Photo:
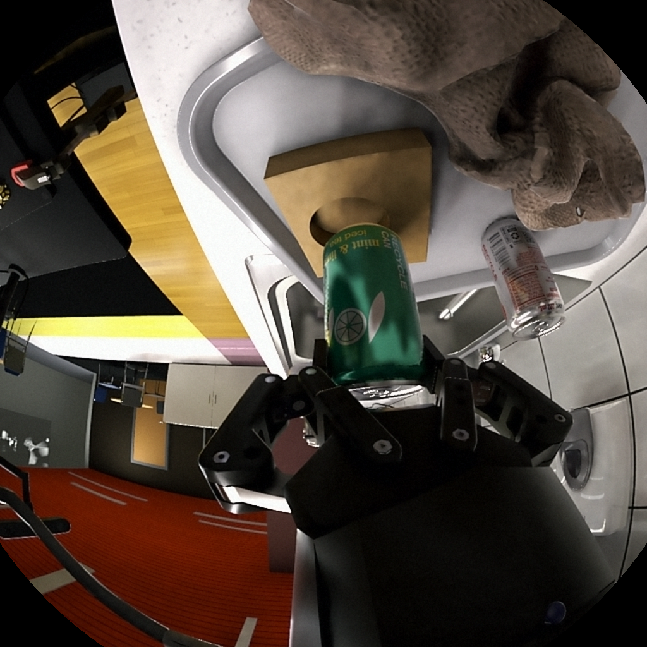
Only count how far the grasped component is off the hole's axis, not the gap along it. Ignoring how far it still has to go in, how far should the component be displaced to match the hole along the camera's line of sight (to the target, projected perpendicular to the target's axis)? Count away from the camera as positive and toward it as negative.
-4 mm
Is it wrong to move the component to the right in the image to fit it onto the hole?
Yes
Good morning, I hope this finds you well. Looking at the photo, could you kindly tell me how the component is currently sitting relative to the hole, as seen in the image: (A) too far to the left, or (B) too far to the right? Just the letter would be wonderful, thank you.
B
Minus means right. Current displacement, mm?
-8 mm
